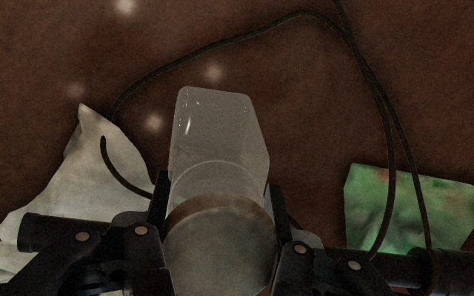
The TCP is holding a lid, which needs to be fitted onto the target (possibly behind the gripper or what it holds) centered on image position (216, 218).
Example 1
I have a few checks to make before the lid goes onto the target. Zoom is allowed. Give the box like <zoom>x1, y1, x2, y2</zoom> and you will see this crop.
<zoom>140, 116, 320, 296</zoom>
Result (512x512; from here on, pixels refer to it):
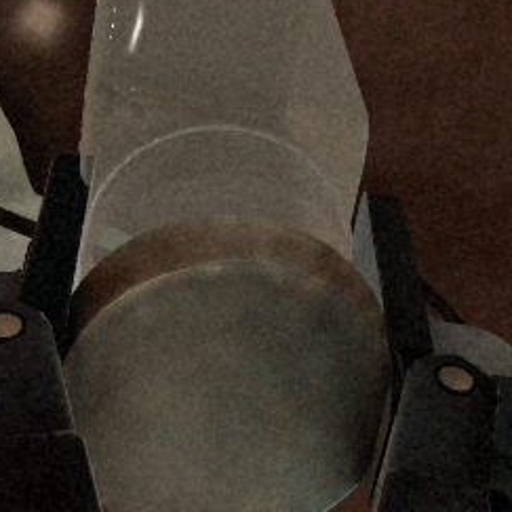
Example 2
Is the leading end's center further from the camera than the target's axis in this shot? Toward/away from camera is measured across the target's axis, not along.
Yes
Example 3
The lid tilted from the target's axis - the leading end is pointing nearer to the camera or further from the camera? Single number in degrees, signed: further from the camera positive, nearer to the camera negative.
0
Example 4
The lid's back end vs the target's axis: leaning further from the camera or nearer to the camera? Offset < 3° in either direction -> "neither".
neither
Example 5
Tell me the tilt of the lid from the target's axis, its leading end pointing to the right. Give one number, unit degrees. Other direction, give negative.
0
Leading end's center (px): [221, 361]
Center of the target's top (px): [218, 291]
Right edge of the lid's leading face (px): [389, 355]
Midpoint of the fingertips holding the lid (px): [222, 223]
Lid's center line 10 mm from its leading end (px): [223, 407]
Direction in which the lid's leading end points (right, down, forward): [-0.06, -0.40, 0.91]
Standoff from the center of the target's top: 5 mm
